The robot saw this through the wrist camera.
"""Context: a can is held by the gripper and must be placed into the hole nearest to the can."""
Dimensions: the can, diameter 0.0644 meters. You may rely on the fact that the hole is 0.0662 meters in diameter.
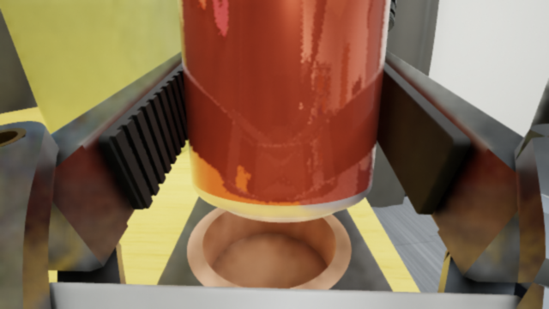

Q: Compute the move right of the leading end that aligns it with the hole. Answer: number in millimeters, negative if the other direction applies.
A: -5

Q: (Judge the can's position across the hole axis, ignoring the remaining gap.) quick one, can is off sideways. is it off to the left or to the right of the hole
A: to the right

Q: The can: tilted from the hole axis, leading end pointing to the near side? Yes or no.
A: yes

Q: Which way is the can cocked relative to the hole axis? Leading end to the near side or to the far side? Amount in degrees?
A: 7° to the near side

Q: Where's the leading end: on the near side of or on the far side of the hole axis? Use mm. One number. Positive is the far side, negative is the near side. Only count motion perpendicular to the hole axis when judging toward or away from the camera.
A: -20

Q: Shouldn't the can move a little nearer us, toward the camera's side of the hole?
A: No
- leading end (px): [280, 192]
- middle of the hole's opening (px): [269, 234]
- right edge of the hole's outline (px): [334, 234]
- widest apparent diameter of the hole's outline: 134 px
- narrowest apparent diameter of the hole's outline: 90 px
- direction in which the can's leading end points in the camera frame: [-0.01, 0.97, 0.23]
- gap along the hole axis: 35 mm
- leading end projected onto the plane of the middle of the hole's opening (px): [279, 264]
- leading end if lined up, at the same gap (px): [269, 170]
